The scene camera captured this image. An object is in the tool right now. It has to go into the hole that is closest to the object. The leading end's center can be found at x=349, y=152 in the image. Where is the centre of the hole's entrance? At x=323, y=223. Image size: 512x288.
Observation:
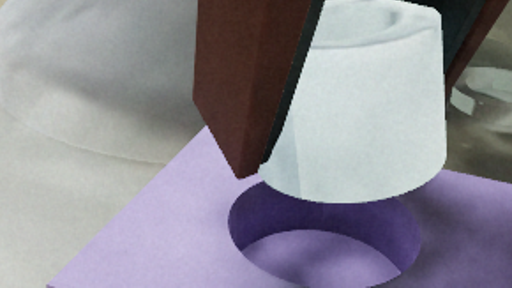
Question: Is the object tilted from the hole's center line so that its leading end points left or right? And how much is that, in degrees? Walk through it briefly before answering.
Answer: Leading end at x=349, y=152
20 mm back along its center line: x=341, y=59
If it were straight, that would be at x=359, y=60
The difference has a component of 17.9 px left
At about 5.23 px/mm, that's 17.9 / 5.23 = 3.4 mm
Its top leans asin(3.4 / 20) = 10° that way, so its leading end points right
Final answer: Right, 10°
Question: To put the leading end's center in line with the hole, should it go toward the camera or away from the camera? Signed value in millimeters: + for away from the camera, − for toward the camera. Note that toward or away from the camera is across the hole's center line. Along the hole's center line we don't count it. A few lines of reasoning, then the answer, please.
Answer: Leading end at x=349, y=152, hole at x=323, y=223
Gap along the axis ≈ 17.7 mm
Pushed straight in, it lands at x=341, y=226
Its miss has a component of 1.3 px toward the camera
Scale that way ≈ 2.81 px/mm
Offset = 1.3 / 2.81 = 0.5 mm
Final answer: 0.5
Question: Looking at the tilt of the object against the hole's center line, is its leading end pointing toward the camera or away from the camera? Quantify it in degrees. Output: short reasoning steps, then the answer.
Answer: Leading end at x=349, y=152
20 mm back along its center line: x=341, y=59
If it were straight, that would be at x=359, y=60
The difference has a component of 0.9 px away from the camera
At about 1.86 px/mm, that's 0.9 / 1.86 = 0.5 mm
Its top leans asin(0.5 / 20) = 1° that way, so its leading end points toward the camera
Final answer: Toward, 1°
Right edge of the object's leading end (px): x=445, y=149
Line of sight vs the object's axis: 63°
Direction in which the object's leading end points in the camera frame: [0.11, 0.95, 0.28]
